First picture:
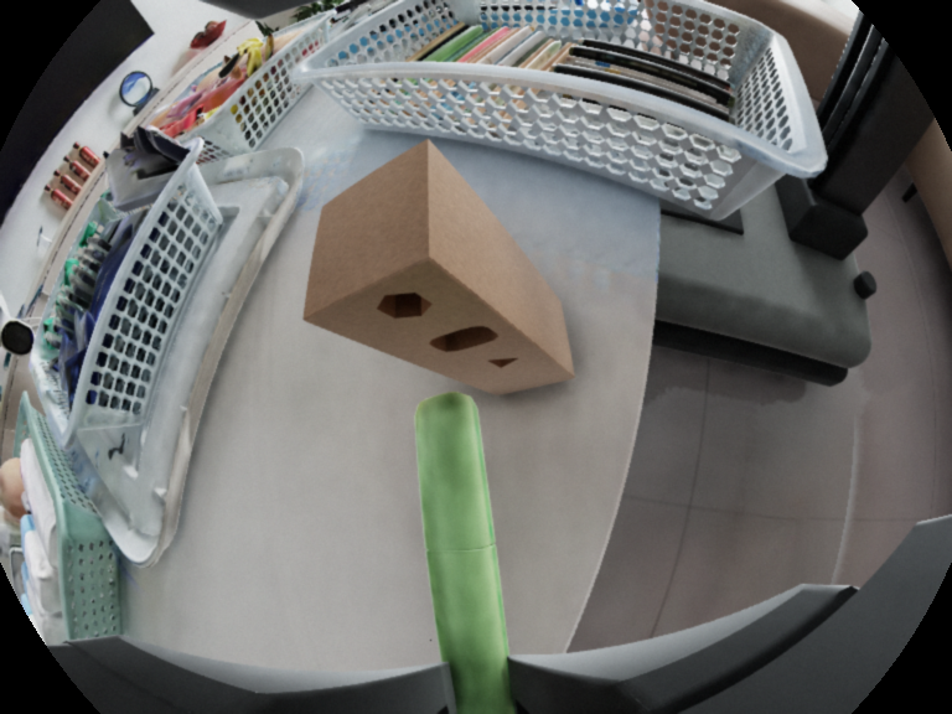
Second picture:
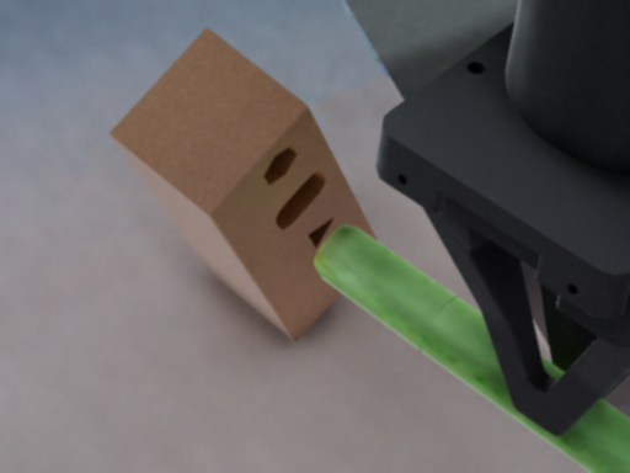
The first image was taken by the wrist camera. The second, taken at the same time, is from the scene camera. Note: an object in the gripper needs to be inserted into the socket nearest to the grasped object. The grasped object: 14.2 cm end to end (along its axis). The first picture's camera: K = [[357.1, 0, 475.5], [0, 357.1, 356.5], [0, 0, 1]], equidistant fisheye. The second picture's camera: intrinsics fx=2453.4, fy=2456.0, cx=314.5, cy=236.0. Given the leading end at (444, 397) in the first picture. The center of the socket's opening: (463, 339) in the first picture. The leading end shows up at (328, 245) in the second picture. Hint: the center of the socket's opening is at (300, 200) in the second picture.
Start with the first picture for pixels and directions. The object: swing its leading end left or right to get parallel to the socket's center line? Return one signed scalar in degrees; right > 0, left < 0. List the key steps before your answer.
Leading end at (444, 397)
50 mm back along its center line: (466, 595)
If it were straight, that would be at (460, 593)
The difference has a component of 5.9 px right
At about 4.18 px/mm, that's 5.9 / 4.18 = 1.4 mm
Its rear end leans asin(1.4 / 50) = 2° that way, so its leading end points left
Answer: 2
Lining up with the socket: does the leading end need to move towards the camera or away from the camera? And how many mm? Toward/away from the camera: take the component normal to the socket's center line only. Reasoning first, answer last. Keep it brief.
The first picture: leading end at (444, 397), socket at (463, 339)
The second picture: leading end at (328, 245), socket at (300, 200)
Let g be the gap along the axis, d the offset away from the first picture's camera, and s the offset to the right in the first picture
s ≈ -6.1 mm
In the first picture it looks 14.2 mm out along the axis: 0.92 g + 0.38 d + 0.01 s = 14.2
In the second picture it looks 4.5 mm across the axis (down is positive): 0.64 d - 0.77 s = 4.5
Solving: g = 15.6 mm, d = -0.3 mm
Answer: 0.3 mm away
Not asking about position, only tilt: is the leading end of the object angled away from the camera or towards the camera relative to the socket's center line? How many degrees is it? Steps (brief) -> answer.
Leading end at (444, 397)
50 mm back along its center line: (466, 595)
If it were straight, that would be at (460, 593)
The difference has a component of 3.1 px towards the camera
At about 1.22 px/mm, that's 3.1 / 1.22 = 2.5 mm
Its rear end leans asin(2.5 / 50) = 3° that way, so its leading end points away from the camera
Answer: 3° away
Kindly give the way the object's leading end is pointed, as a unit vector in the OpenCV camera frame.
[-0.11, -0.92, 0.38]
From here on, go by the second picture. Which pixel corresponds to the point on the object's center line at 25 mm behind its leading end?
(402, 297)
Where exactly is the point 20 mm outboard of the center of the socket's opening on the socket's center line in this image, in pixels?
(356, 245)
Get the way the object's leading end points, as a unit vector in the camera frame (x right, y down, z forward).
[-0.75, -0.53, 0.40]
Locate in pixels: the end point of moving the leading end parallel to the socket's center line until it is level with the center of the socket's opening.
(285, 210)
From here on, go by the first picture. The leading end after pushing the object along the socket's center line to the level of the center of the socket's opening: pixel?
(441, 341)
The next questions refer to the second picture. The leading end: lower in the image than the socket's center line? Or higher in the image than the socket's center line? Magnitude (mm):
4.5 mm lower
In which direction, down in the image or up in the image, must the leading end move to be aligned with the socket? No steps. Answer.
Up
